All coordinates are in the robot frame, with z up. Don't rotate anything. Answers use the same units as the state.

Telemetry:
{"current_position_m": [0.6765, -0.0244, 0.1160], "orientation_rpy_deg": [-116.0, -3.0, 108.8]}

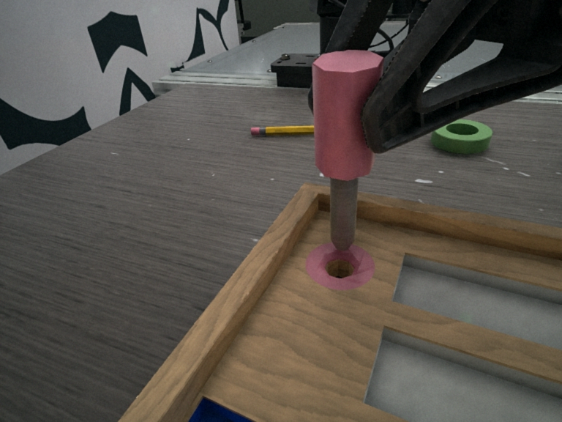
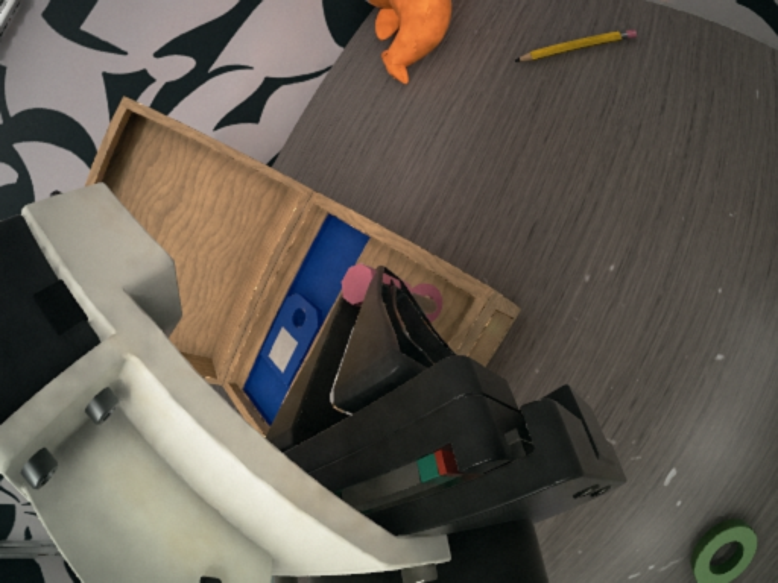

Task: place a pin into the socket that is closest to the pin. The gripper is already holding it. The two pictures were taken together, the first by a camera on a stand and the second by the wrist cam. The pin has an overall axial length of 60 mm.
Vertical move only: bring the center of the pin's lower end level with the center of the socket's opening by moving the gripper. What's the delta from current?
[0.0000, 0.0000, -0.0018]
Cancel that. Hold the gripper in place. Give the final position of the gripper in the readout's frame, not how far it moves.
[0.6765, -0.0244, 0.1160]
